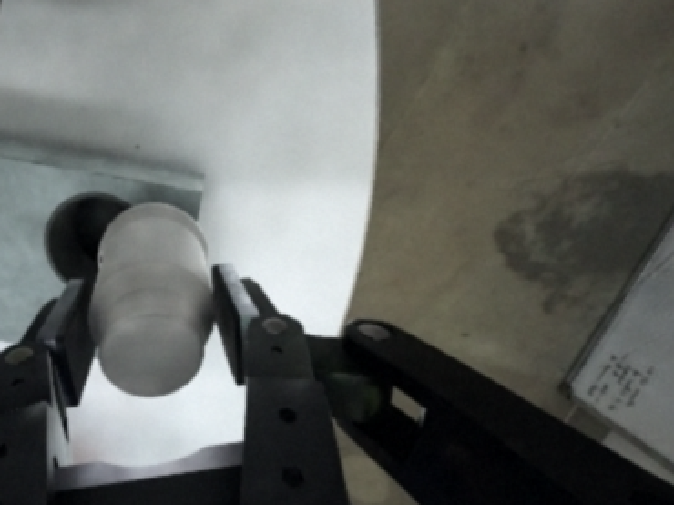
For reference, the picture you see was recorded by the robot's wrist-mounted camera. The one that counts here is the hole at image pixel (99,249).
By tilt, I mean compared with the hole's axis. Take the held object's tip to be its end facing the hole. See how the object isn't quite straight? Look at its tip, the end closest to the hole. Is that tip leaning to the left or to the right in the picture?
Left
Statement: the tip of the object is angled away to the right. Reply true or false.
false
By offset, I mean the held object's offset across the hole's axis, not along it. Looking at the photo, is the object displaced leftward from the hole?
No
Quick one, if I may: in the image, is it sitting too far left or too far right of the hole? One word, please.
right
